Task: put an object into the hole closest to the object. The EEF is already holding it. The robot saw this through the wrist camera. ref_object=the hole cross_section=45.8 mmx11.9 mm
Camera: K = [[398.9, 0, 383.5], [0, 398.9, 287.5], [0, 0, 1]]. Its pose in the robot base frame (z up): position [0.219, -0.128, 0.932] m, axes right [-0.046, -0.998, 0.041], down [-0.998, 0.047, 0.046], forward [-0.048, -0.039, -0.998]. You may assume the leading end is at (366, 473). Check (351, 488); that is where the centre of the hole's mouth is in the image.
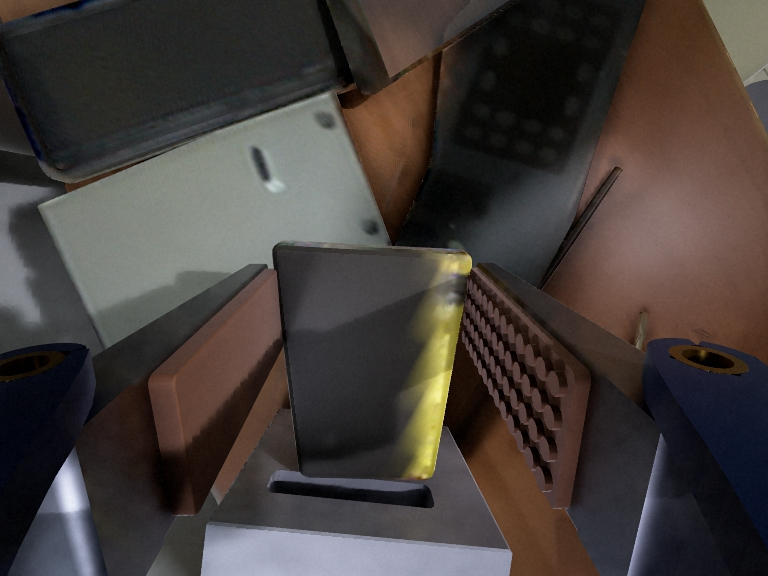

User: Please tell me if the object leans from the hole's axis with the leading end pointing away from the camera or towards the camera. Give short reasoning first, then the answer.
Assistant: If it were straight, the object would be seen about 63° from end-on
It's seen about 48° from end-on
Its tail end leans 63 - 48 = 15° towards the camera, so its leading end points away from the camera
=> Away
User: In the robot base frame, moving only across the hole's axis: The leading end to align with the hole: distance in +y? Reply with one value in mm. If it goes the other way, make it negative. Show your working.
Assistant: Move right ≈ -3.7 mm, along [-0.17, -0.98, 0.05]
Move away from the camera ≈ -2.7 mm, along [-0.01, -0.05, -1.00]
y: -3.7 × -0.98 + -2.7 × -0.05 = 3.8 mm
=> 3.8
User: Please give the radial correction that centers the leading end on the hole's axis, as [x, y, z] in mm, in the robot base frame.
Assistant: [0.6, 3.7, 2.6]
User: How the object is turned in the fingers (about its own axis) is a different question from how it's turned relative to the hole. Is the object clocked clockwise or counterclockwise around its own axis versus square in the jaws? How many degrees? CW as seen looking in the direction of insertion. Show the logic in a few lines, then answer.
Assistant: Across its leading end, its midline runs from (302, 472) to (430, 474)
Square in the fingers, that would run from (302, 473) to (430, 474)
So it's rolled about 0°
=> 0°
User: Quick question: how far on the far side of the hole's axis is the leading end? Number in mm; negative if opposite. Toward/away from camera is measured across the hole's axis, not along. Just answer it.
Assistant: 2.7
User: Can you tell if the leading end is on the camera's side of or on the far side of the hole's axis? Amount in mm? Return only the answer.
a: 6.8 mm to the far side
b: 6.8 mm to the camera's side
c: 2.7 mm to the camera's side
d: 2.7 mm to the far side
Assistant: d
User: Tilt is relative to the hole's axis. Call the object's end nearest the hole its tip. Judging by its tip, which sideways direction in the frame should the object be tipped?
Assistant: Left
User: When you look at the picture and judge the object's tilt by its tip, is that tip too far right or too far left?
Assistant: The tip is too far right.
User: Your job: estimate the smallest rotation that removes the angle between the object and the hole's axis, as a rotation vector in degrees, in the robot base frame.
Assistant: [2, 14, -6]
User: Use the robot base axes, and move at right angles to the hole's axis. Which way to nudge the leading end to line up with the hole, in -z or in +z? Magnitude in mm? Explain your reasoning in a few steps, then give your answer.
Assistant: Move right ≈ -3.7 mm, along [-0.17, -0.98, 0.05]
Move away from the camera ≈ -2.7 mm, along [-0.01, -0.05, -1.00]
z: -3.7 × 0.05 + -2.7 × -1.0 = 2.5 mm
=> 2.5 mm +z
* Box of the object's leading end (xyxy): [300, 464, 432, 483]
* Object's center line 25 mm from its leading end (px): (369, 397)
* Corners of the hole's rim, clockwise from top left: (274, 469), (429, 485), (436, 509), (264, 492)
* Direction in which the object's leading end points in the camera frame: [-0.04, 0.96, 0.29]
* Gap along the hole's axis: 3.2 mm
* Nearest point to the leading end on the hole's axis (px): (353, 477)
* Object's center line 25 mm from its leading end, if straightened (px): (377, 388)
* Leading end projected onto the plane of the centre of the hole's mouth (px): (365, 484)
